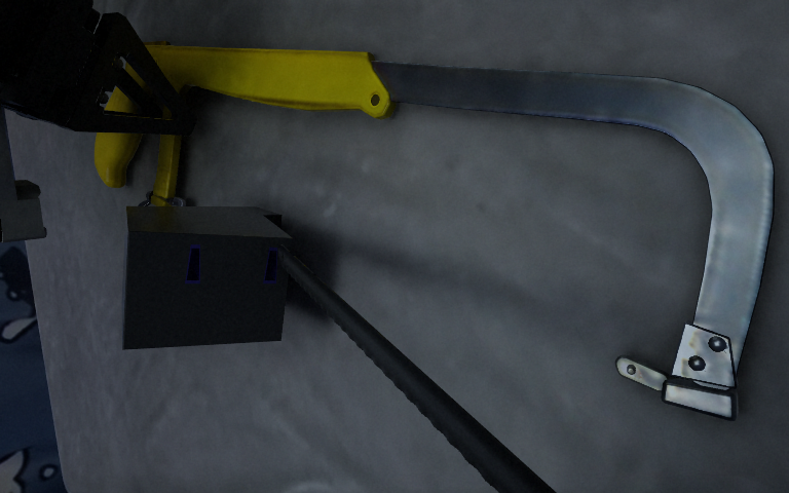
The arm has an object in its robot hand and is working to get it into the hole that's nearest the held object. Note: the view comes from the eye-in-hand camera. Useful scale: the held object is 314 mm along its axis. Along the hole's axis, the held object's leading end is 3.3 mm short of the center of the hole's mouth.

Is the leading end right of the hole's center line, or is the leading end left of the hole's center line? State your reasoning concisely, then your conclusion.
Leading end at [279, 252], hole at [272, 265]
Gap along the axis ≈ 3.3 mm
Pushed straight in, it lands at [277, 250]
Its miss has a component of 5.6 px right
Scale that way ≈ 2.14 px/mm
Offset = 5.6 / 2.14 = 2.6 mm
Answer: Right
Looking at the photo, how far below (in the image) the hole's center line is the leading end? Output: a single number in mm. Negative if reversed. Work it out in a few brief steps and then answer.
Leading end at [279, 252], hole at [272, 265]
Gap along the axis ≈ 3.3 mm
Pushed straight in, it lands at [277, 250]
Its miss has a component of 14.0 px up in the image
Scale that way ≈ 2.05 px/mm
Offset = 14.0 / 2.05 = 6.8 mm
Answer: -6.8
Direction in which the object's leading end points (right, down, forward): [-0.46, -0.25, 0.85]
